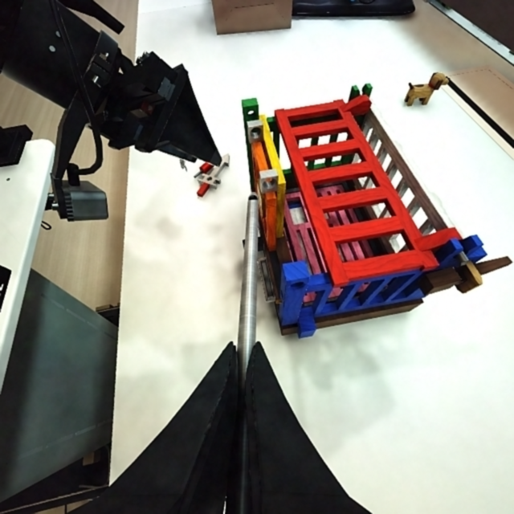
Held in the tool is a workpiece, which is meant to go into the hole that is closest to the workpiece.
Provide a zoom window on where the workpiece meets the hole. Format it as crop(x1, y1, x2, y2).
crop(220, 140, 320, 240)
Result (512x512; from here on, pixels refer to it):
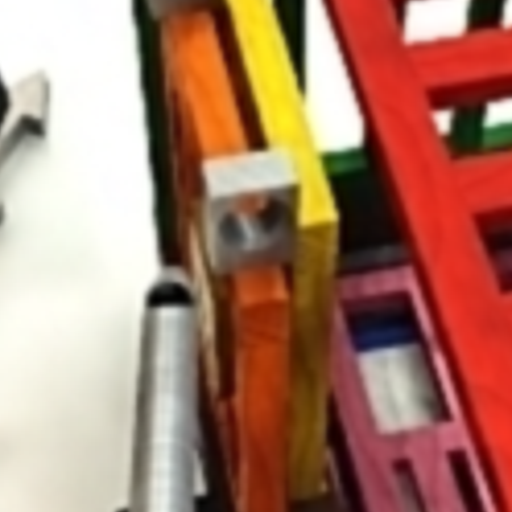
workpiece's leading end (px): [172, 278]
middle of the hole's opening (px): [255, 223]
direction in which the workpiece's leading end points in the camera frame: [0.02, -0.72, 0.69]
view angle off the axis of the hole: 46°
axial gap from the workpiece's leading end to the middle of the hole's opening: 12.7 mm
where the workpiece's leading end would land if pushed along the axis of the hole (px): [158, 217]
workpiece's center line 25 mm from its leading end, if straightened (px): [201, 412]
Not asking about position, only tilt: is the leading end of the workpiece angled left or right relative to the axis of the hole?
right
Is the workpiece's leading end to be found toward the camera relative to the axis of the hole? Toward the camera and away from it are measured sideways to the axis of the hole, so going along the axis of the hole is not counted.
yes
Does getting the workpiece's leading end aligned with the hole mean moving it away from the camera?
yes
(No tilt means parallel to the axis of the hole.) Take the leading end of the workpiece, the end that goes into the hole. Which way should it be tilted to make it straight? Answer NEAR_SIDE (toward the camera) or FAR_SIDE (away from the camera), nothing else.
NEAR_SIDE
